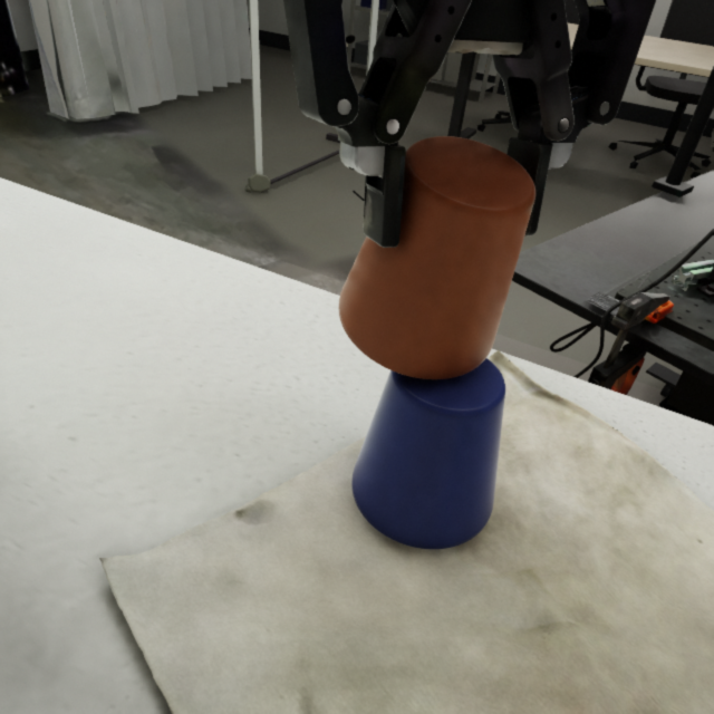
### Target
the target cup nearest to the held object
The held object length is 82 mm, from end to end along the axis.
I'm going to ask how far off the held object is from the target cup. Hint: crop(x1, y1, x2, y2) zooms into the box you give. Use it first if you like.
crop(190, 40, 630, 480)
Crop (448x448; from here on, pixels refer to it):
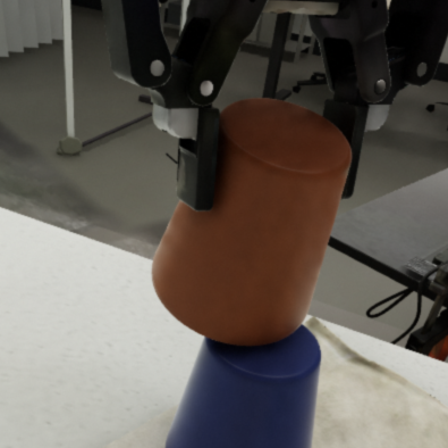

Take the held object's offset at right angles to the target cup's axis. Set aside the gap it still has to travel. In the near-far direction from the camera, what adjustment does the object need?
Move it nearer the camera.

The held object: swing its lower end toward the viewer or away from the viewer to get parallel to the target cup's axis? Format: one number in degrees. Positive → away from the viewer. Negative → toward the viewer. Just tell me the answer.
-10

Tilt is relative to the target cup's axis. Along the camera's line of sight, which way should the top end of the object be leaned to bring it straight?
Away from the camera

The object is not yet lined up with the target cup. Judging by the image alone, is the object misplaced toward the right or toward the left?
Toward the left

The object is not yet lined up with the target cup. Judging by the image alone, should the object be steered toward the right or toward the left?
Toward the right

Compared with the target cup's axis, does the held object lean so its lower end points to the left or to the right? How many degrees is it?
8 degrees left

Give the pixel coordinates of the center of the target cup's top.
(264, 339)

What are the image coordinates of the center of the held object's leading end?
(230, 283)

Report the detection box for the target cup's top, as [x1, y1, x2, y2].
[207, 306, 321, 378]

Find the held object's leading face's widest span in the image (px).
162

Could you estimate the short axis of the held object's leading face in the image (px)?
109

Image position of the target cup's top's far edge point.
(269, 307)

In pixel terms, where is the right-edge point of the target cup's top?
(321, 351)

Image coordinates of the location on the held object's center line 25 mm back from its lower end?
(244, 244)

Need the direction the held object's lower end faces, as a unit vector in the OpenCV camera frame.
[-0.19, 0.65, 0.74]

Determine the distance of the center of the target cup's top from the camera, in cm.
27.6 cm

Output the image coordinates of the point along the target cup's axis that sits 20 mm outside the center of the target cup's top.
(272, 304)

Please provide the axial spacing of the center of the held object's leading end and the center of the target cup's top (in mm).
12

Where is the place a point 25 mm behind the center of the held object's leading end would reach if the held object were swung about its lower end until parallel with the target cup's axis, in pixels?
(238, 237)

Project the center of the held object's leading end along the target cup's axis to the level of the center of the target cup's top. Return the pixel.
(226, 303)
